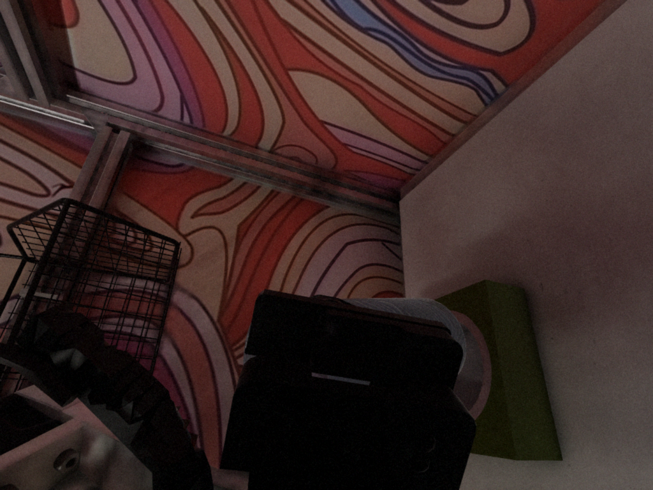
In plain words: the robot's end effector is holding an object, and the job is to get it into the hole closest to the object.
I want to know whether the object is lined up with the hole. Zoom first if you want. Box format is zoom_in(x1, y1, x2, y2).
zoom_in(290, 180, 540, 430)
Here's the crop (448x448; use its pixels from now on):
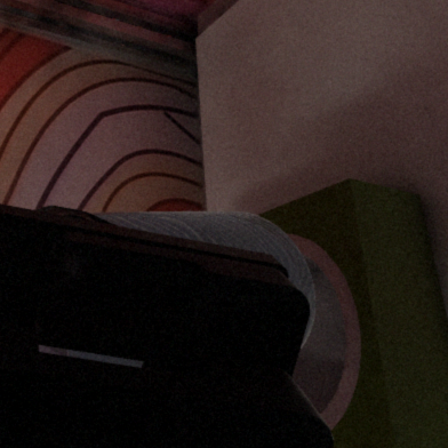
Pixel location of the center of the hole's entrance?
(280, 332)
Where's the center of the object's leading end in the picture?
(243, 287)
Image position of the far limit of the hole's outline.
(229, 323)
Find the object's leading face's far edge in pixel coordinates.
(183, 286)
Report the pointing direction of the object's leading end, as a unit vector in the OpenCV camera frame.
[0.74, 0.04, 0.67]
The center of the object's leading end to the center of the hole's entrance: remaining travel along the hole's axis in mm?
19.7 mm
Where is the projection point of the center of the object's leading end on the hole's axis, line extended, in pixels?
(244, 328)
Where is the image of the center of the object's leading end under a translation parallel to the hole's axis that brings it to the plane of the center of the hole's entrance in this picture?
(279, 292)
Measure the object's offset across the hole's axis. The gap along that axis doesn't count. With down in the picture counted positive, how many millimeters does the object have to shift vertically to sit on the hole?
17.4 mm
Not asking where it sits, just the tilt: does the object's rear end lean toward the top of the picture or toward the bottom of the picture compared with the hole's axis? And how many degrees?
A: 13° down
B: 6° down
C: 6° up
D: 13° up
A
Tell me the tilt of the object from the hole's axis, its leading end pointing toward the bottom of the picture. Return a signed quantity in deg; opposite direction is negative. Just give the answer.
-13
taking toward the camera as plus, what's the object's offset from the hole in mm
-1.9 mm
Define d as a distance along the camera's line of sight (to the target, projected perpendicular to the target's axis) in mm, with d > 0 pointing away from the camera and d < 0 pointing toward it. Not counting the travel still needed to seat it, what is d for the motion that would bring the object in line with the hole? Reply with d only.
-1.9
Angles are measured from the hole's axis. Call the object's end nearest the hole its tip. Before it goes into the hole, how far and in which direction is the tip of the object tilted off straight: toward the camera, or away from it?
20° away from the camera
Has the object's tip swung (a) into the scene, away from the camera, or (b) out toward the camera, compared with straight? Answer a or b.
a
